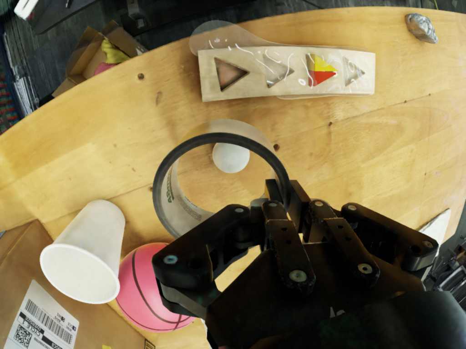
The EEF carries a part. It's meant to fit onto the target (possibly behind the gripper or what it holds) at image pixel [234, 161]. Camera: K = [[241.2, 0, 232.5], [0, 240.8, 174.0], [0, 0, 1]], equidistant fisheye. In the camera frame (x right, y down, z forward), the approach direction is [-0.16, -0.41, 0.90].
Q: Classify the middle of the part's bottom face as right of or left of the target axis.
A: Left

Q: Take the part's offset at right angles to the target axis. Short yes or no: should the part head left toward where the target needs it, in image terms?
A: No

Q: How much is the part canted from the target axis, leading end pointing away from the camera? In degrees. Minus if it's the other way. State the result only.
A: 6

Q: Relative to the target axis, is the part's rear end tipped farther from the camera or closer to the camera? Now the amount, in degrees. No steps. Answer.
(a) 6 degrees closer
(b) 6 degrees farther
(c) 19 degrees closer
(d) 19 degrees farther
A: a

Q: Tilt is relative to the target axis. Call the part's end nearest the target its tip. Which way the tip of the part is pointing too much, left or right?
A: It points too much to the right.

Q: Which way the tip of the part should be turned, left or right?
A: It should be turned to the left.

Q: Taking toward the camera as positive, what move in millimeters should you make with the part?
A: -12 mm

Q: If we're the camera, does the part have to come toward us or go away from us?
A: away from us

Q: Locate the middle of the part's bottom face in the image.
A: (222, 172)

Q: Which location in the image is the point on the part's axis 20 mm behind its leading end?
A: (221, 182)

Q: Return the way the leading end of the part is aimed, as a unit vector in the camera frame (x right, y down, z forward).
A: [0.02, -0.38, 0.92]

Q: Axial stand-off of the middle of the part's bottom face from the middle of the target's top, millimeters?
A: 40 mm

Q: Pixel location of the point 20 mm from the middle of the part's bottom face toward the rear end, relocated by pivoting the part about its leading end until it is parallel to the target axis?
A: (226, 183)

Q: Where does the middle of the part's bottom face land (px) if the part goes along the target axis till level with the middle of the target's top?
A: (217, 155)
